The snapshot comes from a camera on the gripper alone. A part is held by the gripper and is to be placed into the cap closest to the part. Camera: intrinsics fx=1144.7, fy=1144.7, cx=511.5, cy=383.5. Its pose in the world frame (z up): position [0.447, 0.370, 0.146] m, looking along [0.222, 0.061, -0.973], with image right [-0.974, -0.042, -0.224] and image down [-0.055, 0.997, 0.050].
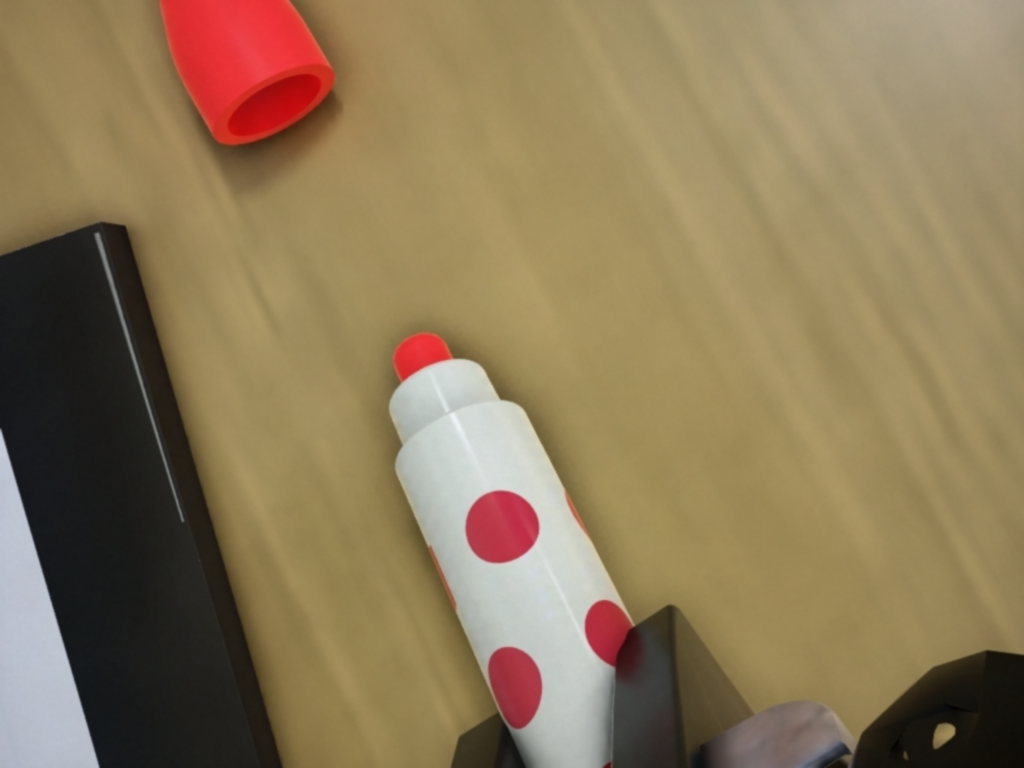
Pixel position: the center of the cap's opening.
(274, 105)

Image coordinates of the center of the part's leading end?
(414, 344)

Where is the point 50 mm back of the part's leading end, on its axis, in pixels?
(587, 711)

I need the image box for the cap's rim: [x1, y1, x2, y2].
[227, 74, 321, 136]

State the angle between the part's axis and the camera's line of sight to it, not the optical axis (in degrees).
58°

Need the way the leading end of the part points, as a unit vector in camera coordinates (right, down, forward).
[-0.40, -0.78, 0.47]

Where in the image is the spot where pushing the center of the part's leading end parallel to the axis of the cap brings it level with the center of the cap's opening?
(274, 104)

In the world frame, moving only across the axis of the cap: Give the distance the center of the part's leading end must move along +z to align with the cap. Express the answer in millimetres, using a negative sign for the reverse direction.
0

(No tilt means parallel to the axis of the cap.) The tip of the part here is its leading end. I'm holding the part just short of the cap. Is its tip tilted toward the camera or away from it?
Away from the camera.

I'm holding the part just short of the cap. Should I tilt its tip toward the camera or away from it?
Toward the camera.

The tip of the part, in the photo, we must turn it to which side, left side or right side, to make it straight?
left

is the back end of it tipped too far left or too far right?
left

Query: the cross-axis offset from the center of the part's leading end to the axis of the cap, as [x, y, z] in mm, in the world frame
[0.1, 0.1, -0.2]

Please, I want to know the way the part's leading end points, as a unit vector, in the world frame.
[0.54, -0.74, -0.41]

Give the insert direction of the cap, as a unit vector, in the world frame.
[0.56, -0.83, 0.00]

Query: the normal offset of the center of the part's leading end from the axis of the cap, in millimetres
0 mm
